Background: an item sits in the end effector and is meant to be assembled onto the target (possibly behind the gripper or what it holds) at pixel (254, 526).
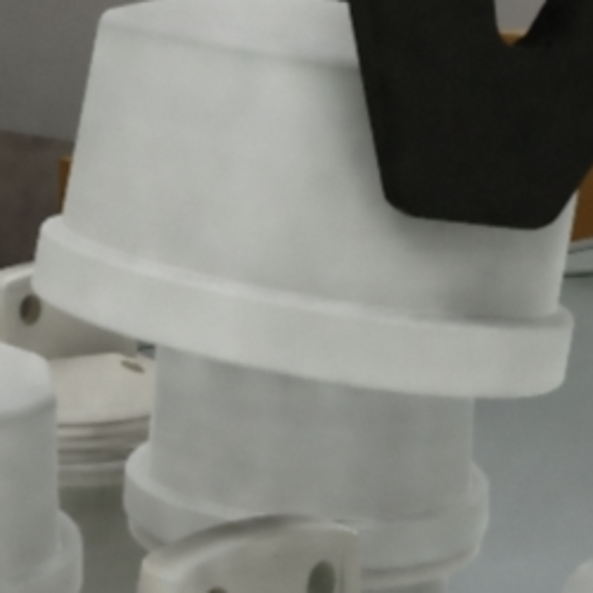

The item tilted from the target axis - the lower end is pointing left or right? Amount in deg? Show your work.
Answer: Lower end at (292, 329)
20 mm back along its center line: (330, 122)
If it were straight, that would be at (301, 120)
The difference has a component of 29.7 px right
At about 10.84 px/mm, that's 29.7 / 10.84 = 2.7 mm
Its top leans asin(2.7 / 20) = 8° that way, so its lower end points left
Final answer: Left, 8°
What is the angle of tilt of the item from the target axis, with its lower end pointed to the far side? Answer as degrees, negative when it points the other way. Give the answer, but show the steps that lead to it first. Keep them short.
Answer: If it were straight, the item would be seen about 77° from end-on
It's seen about 81° from end-on
Its top leans 81 - 77 = 4° to the far side, so its lower end points to the near side
Final answer: -4
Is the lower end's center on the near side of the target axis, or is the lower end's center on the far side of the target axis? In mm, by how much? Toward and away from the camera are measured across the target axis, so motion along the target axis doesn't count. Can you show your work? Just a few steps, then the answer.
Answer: Lower end at (292, 329), target at (254, 526)
Gap along the axis ≈ 20.3 mm
Pushed straight on, it lands at (283, 532)
Its miss has a component of 3.6 px to the near side
Scale that way ≈ 3.22 px/mm
Offset = 3.6 / 3.22 = 1.1 mm
Final answer: Near side, 1.1 mm
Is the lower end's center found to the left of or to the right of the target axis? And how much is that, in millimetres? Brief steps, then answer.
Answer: Lower end at (292, 329), target at (254, 526)
Gap along the axis ≈ 20.3 mm
Pushed straight on, it lands at (283, 532)
Its miss has a component of 29.3 px right
Scale that way ≈ 10.34 px/mm
Offset = 29.3 / 10.34 = 2.8 mm
Final answer: Right, 2.8 mm
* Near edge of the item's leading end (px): (295, 378)
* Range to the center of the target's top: 21.4 cm
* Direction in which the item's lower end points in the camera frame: [-0.15, 0.97, 0.18]
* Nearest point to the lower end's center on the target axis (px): (262, 325)
